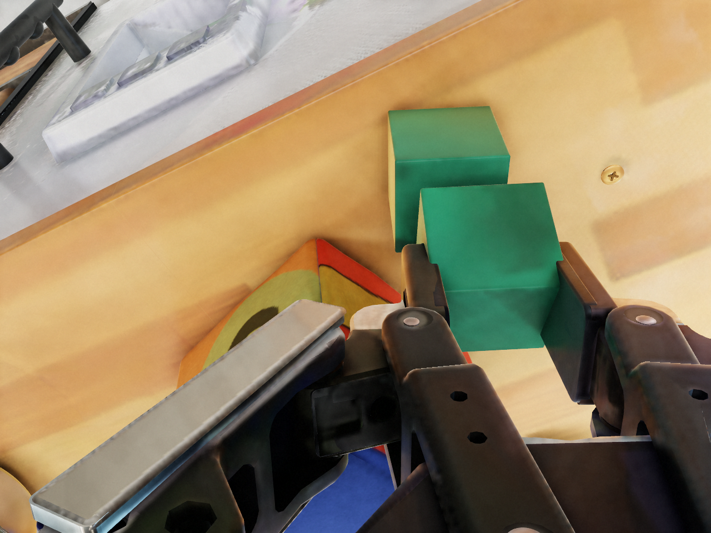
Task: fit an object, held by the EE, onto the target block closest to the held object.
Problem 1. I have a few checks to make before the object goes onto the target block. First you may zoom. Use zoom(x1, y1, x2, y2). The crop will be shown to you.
zoom(290, 60, 620, 390)
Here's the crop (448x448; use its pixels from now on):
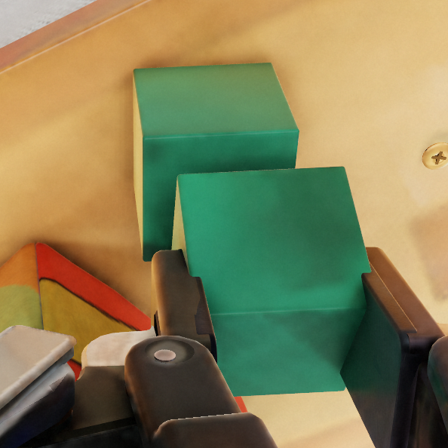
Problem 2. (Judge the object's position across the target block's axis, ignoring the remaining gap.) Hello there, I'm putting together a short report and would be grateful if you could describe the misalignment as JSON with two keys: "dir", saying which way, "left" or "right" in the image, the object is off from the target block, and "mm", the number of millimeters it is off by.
{"dir": "right", "mm": 5.1}
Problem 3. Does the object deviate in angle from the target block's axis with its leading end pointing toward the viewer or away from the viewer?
toward
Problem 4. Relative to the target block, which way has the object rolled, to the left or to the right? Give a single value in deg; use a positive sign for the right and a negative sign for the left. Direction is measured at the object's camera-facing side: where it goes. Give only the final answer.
0
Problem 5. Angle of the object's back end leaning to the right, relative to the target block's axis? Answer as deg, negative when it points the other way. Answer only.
-4
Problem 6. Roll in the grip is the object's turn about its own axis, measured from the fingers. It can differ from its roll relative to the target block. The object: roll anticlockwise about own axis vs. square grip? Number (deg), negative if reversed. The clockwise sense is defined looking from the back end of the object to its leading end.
0
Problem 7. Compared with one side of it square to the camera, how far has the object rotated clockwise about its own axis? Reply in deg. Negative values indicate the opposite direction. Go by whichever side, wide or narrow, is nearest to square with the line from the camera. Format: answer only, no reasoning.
12
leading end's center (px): [251, 219]
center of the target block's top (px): [217, 199]
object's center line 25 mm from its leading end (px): [271, 335]
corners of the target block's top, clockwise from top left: [141, 136], [301, 129], [286, 257], [142, 263]
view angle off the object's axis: 54°
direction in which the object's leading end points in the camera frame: [-0.04, -0.83, 0.56]
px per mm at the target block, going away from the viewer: 4.2
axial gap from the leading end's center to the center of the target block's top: 9.3 mm
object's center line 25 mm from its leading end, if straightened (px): [276, 305]
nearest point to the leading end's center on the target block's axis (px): [224, 227]
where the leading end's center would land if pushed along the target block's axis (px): [243, 192]
